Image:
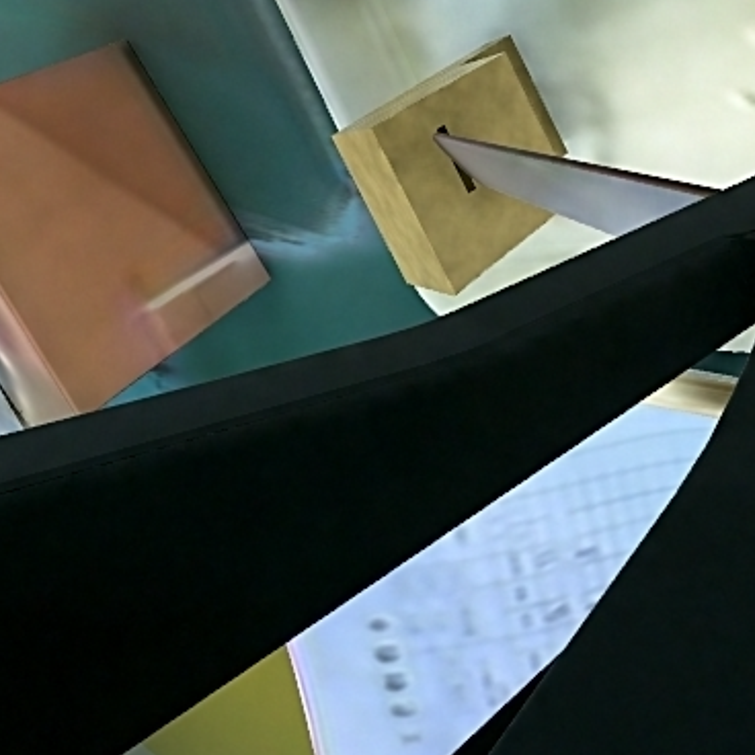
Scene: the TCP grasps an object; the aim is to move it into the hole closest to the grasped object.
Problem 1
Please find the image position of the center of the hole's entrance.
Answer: (456, 159)
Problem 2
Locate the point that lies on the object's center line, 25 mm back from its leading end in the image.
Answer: (484, 166)
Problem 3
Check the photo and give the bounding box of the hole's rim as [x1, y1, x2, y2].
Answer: [436, 124, 476, 193]
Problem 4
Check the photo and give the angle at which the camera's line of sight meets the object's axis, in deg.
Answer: 16°
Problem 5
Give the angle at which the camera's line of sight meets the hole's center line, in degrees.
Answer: 26°
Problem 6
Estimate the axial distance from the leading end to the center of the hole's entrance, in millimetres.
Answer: 8.3 mm
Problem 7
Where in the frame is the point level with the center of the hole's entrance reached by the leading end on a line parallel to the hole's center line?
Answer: (437, 158)
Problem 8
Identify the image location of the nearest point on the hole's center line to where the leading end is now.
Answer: (471, 158)
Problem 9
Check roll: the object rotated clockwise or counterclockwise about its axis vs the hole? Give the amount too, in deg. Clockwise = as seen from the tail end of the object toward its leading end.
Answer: Counterclockwise, 18°
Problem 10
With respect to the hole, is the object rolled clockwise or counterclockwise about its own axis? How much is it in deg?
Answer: Counterclockwise, 18°
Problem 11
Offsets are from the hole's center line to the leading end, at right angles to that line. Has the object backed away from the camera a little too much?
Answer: No
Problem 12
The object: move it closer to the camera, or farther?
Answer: Farther
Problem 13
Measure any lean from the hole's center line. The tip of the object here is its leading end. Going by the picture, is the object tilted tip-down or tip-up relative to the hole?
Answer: tip-up
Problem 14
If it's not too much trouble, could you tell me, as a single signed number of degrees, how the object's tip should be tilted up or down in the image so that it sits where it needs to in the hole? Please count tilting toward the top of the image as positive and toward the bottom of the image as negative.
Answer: -6°
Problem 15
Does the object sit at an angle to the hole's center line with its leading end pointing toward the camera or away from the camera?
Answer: Away
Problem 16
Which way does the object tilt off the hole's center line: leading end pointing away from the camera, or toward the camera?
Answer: Away
